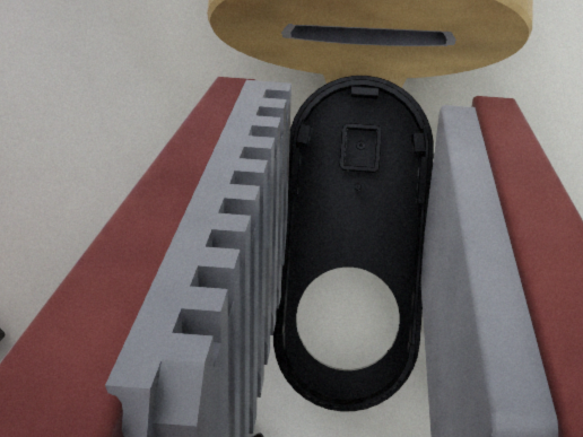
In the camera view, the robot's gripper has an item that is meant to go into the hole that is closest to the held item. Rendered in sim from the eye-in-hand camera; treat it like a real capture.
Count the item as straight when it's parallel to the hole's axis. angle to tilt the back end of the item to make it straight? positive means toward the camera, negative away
+6°
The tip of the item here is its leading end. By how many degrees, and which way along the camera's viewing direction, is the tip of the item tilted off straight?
6° toward the camera
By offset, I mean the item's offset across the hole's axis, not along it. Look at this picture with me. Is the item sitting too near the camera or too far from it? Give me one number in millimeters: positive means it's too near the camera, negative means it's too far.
+1.6 mm
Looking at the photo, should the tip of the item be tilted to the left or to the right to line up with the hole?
To the left.
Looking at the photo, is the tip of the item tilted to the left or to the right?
To the right.
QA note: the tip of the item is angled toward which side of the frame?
Right
